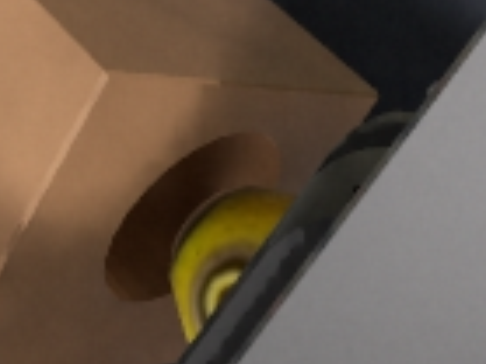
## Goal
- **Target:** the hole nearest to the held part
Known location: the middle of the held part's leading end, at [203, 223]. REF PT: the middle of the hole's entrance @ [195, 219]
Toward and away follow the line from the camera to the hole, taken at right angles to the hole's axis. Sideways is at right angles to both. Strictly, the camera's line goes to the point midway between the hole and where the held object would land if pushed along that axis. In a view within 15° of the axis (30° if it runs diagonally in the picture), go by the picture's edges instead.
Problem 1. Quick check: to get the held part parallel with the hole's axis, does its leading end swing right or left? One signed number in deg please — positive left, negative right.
-4
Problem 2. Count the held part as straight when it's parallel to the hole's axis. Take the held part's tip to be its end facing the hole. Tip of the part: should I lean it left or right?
Right.
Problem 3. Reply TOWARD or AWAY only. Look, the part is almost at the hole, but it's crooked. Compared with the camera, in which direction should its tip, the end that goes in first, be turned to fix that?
AWAY
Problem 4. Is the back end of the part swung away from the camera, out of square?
Yes
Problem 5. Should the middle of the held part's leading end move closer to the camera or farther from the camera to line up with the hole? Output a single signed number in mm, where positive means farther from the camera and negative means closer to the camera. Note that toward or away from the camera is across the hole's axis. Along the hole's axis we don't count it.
2.0
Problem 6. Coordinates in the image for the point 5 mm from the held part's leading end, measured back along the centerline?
[229, 246]
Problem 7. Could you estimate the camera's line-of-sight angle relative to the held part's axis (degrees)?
70°
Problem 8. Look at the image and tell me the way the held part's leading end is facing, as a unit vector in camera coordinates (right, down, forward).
[-0.67, -0.60, 0.43]
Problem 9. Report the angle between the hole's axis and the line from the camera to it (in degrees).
62°
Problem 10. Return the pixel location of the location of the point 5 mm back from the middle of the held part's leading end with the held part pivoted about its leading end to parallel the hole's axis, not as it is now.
[226, 247]
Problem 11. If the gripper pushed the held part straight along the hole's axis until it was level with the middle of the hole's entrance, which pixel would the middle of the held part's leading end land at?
[193, 212]
